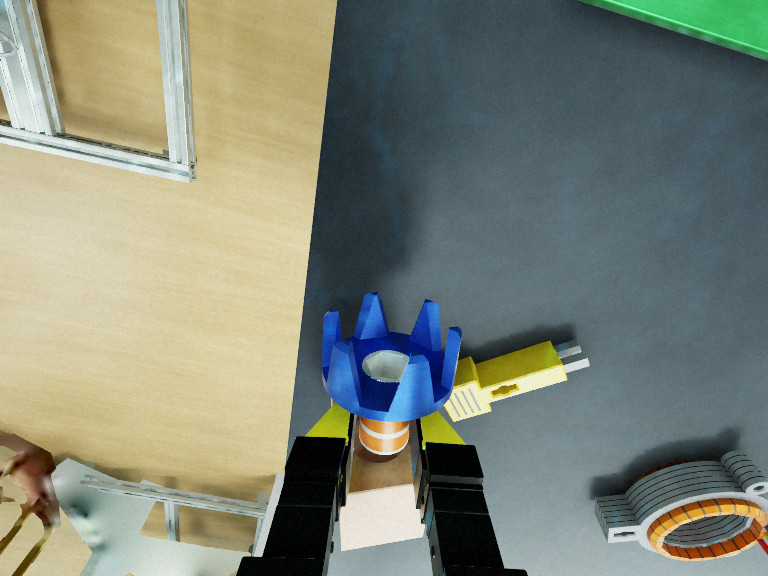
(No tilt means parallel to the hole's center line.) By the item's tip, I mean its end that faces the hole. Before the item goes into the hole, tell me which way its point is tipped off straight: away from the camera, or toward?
Toward
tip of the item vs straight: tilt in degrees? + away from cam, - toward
-8°
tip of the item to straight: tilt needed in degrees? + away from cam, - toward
+8°
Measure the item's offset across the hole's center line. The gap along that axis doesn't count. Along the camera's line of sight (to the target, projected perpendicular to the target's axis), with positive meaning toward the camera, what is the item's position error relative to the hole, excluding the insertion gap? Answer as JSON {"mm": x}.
{"mm": 2.1}
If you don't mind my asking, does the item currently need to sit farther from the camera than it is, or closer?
farther
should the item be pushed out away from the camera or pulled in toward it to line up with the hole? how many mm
pushed out away from the camera, 2.1 mm
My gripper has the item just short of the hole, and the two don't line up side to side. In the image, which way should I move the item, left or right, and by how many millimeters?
Left, 2.9 mm
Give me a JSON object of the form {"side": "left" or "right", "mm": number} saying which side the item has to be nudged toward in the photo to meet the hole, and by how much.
{"side": "left", "mm": 2.9}
